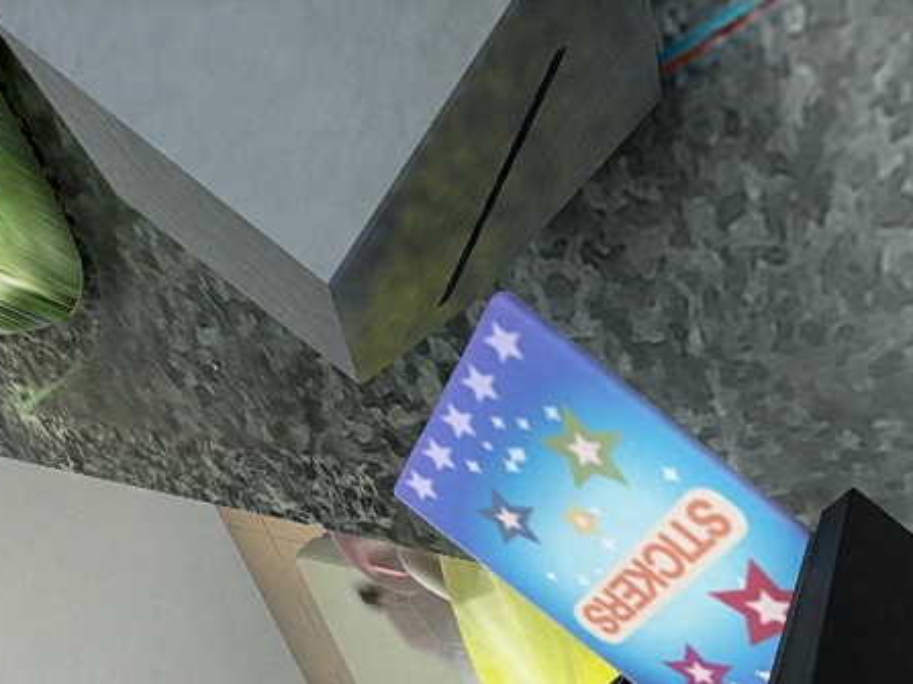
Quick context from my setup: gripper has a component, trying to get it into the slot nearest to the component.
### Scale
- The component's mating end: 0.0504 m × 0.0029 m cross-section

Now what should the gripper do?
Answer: Shift the component 3.16 cm up in the image and 0.64 cm away from the camera. Then push it straight in.
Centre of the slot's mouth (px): (494, 194)
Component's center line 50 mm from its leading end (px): (682, 593)
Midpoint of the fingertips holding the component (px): (772, 658)
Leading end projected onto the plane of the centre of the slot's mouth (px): (365, 343)
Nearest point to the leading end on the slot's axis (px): (563, 250)
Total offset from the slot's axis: 3.23 cm
